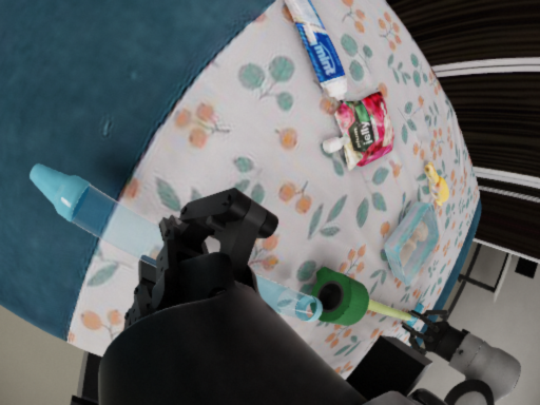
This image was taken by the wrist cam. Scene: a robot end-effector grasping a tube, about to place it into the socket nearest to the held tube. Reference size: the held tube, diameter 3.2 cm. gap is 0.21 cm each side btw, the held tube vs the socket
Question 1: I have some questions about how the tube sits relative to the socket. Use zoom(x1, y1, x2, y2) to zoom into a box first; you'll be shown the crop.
zoom(220, 260, 360, 400)
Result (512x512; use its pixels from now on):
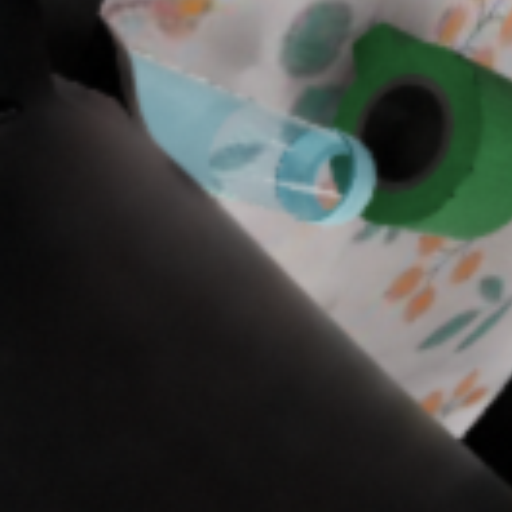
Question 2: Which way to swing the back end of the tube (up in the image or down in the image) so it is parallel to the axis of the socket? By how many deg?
2 degrees down
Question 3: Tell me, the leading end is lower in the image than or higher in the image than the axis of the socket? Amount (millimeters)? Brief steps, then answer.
Leading end at (339,182), socket at (401,132)
Gap along the axis ≈ 23.8 mm
Pushed straight in, it lands at (382,193)
Its miss has a component of 64.0 px down in the image
Scale that way ≈ 2.82 px/mm
Offset = 64.0 / 2.82 = 22.7 mm
So: 22.7 mm lower
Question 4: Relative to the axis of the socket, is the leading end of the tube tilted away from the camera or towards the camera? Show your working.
Leading end at (339,182)
50 mm back along its center line: (238,149)
If it were straight, that would be at (230,151)
The difference has a component of 6.8 px towards the camera
At about 2.26 px/mm, that's 6.8 / 2.26 = 3.0 mm
Its back end leans asin(3.0 / 50) = 3° that way, so its leading end points away from the camera
So: Away
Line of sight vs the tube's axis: 38 degrees
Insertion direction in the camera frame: [0.75, 0.46, 0.47]
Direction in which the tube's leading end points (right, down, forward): [0.70, 0.49, 0.51]
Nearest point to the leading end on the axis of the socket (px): (360,118)
